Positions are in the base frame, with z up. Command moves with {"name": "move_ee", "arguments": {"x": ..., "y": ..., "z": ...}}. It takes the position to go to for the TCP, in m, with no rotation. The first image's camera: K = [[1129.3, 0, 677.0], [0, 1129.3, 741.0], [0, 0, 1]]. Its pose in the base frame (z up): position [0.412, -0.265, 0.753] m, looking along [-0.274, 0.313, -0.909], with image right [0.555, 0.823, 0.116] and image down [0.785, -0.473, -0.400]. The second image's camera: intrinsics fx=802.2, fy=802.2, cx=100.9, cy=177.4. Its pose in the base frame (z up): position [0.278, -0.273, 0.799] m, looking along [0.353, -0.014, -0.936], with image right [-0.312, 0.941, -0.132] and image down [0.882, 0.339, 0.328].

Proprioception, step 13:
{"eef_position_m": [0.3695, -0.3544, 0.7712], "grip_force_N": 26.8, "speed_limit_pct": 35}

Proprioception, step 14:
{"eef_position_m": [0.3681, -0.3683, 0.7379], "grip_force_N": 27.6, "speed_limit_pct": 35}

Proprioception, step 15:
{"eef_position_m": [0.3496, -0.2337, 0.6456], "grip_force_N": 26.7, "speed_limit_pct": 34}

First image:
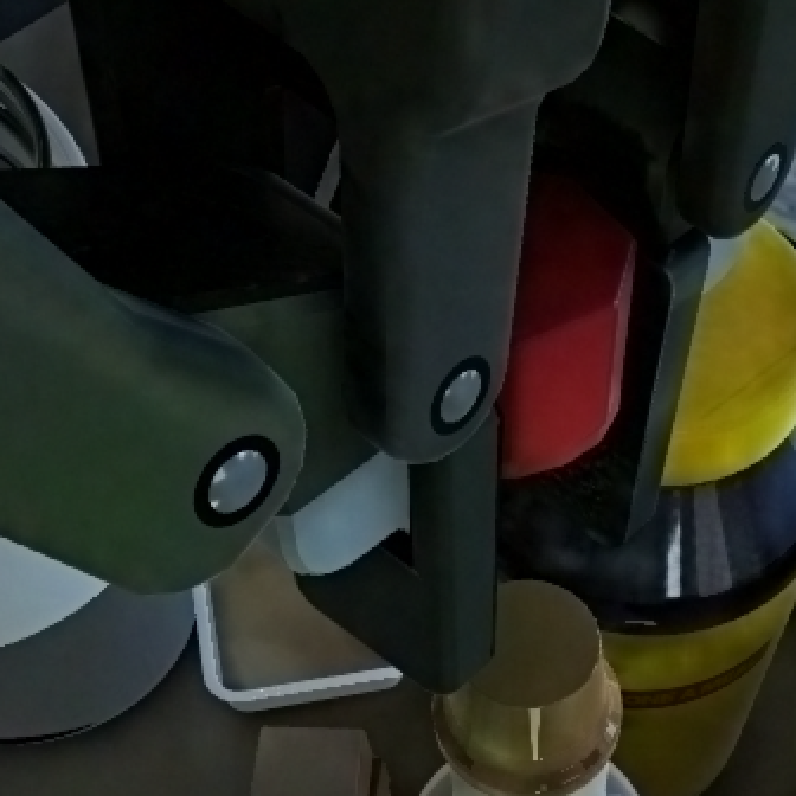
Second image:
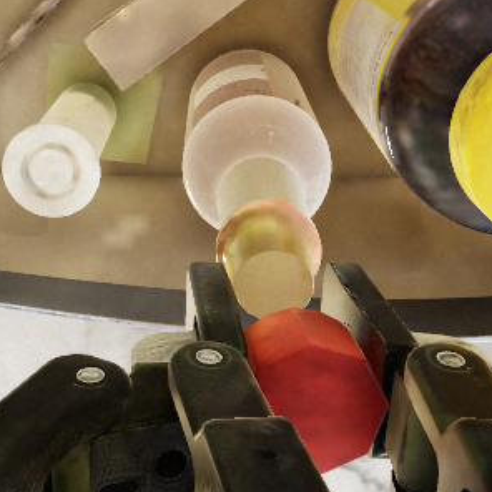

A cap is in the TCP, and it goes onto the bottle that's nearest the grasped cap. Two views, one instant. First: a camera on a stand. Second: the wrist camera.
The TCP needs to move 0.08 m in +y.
{"name": "move_ee", "arguments": {"x": 0.3496, "y": -0.1537, "z": 0.6456}}
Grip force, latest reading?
26.7 N
